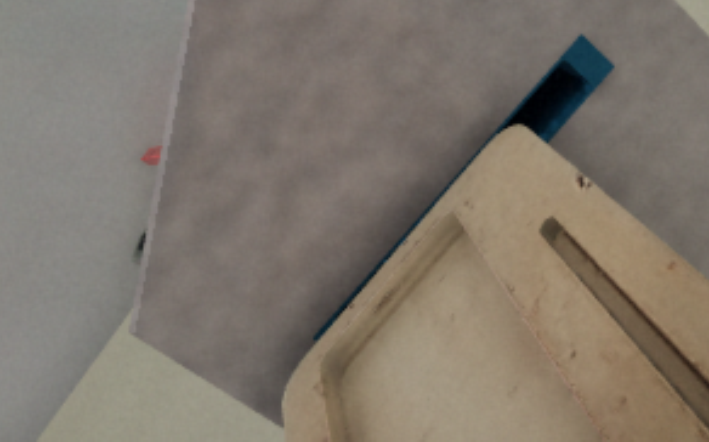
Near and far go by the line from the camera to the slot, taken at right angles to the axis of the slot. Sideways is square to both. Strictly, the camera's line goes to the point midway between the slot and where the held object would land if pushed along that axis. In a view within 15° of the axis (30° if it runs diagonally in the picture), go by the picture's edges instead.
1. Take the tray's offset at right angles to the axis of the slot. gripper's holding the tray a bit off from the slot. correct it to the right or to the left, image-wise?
to the right
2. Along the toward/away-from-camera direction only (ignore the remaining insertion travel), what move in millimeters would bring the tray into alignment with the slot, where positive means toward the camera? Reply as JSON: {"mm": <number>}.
{"mm": 2.0}
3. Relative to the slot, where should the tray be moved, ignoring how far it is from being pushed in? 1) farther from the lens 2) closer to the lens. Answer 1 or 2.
2
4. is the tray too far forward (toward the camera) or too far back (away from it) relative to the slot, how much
too far back, 2.0 mm
